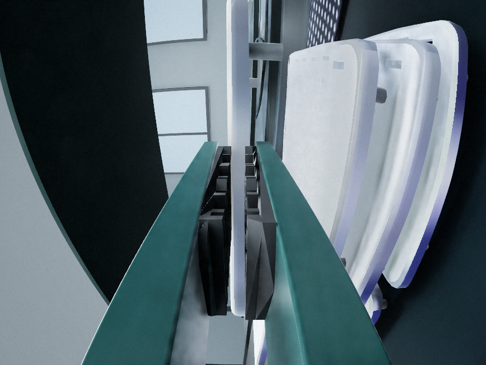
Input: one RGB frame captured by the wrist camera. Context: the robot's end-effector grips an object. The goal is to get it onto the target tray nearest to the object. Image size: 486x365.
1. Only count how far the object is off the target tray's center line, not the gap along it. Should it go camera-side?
No.

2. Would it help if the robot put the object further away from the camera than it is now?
Yes

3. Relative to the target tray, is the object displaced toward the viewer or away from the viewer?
Toward the viewer
